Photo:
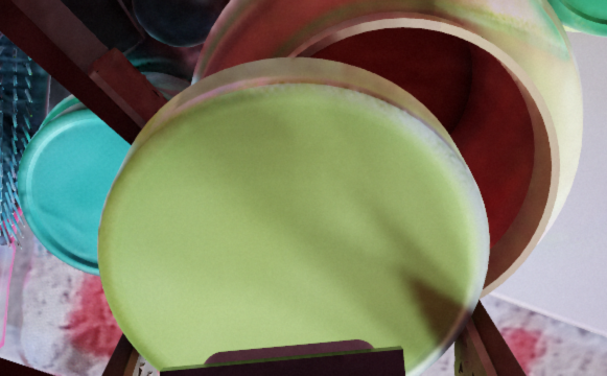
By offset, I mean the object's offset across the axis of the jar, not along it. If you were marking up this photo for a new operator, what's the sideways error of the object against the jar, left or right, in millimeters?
Left, 25 mm

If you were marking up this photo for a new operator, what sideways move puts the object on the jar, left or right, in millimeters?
Right, 25 mm

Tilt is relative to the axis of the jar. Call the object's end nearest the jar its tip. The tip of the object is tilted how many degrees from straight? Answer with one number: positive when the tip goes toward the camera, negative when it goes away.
+6°

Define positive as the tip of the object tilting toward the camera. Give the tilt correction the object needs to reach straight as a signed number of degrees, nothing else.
-6

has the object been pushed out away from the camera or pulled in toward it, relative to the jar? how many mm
pushed out away from the camera, 7 mm

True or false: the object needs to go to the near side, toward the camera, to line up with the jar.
True

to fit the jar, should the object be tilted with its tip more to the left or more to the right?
right
